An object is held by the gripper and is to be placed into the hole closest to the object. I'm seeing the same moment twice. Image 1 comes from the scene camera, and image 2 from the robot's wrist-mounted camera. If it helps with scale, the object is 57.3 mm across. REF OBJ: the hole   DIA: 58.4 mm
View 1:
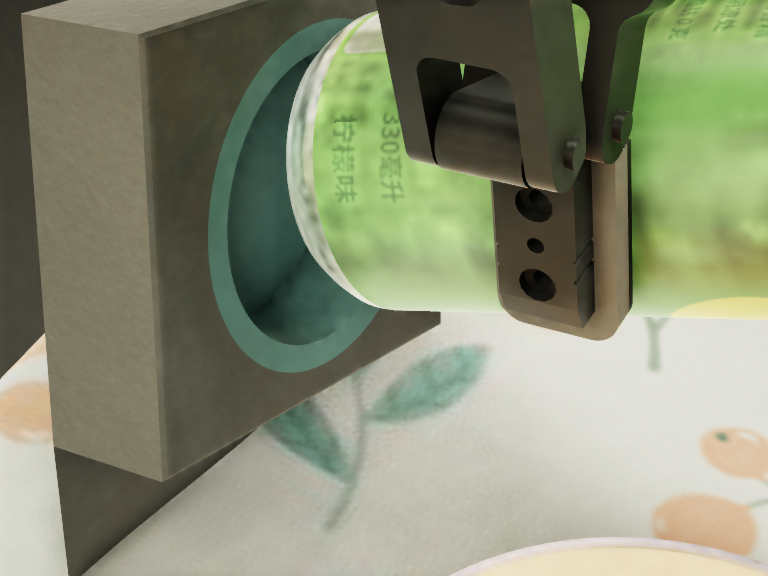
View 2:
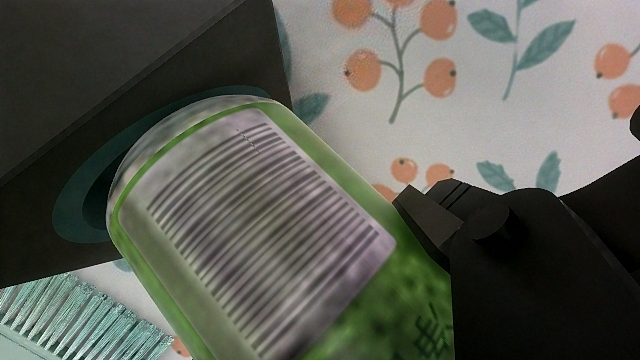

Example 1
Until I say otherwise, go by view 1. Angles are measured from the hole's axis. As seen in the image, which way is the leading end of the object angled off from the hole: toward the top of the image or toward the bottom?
bottom
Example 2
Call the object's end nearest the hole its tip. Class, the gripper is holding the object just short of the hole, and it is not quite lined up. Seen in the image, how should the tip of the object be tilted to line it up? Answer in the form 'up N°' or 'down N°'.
up 11°
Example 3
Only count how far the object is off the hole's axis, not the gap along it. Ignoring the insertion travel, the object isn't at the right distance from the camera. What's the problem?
It's too far from the camera.
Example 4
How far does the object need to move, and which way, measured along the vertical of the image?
8.4 mm toward the bottom
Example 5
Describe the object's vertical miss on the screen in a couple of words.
Too far up
